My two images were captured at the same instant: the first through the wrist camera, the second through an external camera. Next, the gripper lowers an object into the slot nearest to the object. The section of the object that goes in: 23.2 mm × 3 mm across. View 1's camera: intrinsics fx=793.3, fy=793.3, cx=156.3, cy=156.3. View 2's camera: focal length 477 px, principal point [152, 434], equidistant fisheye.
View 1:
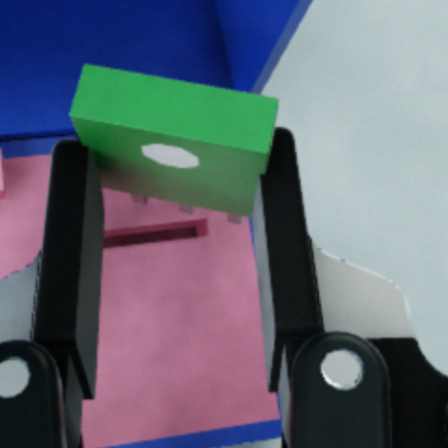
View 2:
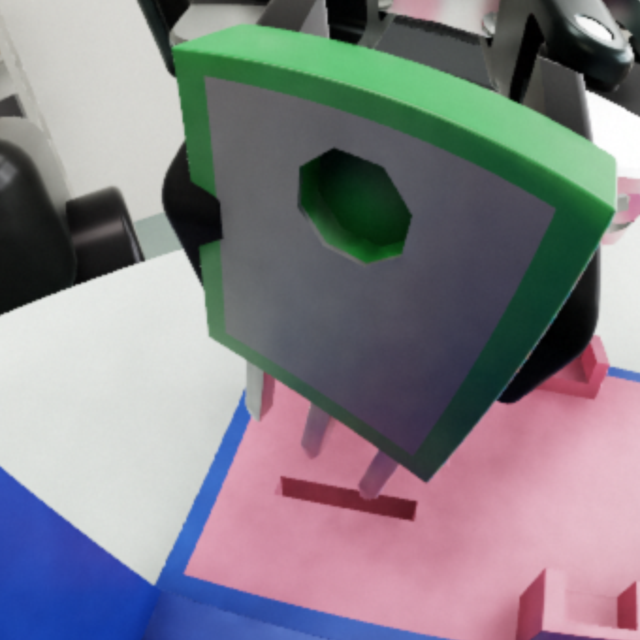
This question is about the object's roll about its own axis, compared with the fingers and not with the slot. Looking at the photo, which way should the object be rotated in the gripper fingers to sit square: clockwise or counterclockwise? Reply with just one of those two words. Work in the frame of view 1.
counterclockwise
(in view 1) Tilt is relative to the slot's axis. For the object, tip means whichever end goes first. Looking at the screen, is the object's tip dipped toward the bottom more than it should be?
Yes
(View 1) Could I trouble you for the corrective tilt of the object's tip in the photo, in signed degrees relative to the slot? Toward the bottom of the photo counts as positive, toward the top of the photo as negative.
-8°
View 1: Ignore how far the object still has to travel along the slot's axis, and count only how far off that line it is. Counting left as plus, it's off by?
-5.1 mm
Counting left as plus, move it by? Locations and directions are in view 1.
5.1 mm
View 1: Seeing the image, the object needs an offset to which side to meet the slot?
The left
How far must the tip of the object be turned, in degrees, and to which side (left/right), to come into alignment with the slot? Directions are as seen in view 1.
13 degrees, left
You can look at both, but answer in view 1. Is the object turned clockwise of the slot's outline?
Yes.
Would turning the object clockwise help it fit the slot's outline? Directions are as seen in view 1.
No.
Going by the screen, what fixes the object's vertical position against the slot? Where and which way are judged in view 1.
Bring it lower
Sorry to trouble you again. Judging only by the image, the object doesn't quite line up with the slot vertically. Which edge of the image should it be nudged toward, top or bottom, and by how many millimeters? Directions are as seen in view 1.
Bottom, 3.0 mm
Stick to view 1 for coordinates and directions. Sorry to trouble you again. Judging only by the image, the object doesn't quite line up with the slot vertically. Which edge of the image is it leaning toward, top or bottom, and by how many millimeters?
Top, 3.0 mm
